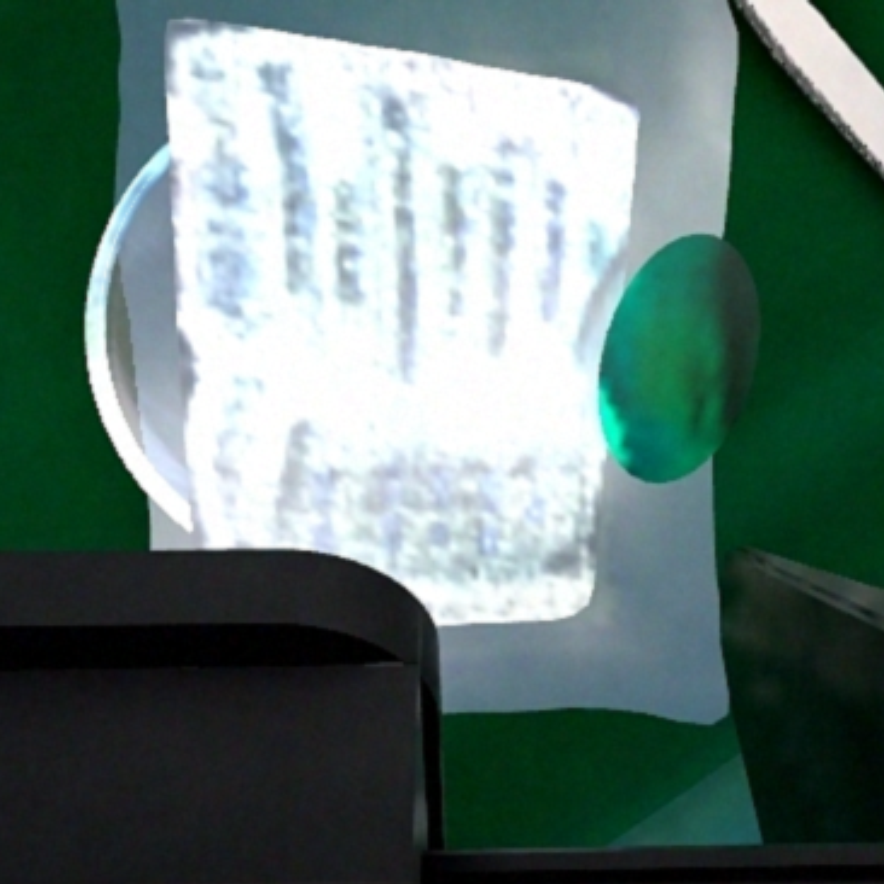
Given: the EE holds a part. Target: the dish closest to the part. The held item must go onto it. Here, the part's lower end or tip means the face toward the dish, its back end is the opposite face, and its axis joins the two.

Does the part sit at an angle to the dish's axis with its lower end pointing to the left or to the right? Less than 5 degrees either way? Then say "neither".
neither

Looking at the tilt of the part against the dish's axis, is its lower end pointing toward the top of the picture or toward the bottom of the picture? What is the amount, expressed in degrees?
9 degrees up

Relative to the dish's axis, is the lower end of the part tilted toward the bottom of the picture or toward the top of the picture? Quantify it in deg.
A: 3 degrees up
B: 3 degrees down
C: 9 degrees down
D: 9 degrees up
D

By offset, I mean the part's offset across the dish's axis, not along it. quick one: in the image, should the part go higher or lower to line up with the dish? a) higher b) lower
b

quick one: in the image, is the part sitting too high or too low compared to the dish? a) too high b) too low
a
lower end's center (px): (437, 248)
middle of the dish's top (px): (346, 318)
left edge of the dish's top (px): (81, 317)
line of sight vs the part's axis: 8 degrees
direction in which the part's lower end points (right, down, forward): [-0.04, -0.02, 1.00]
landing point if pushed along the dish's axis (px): (445, 310)
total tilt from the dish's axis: 9 degrees
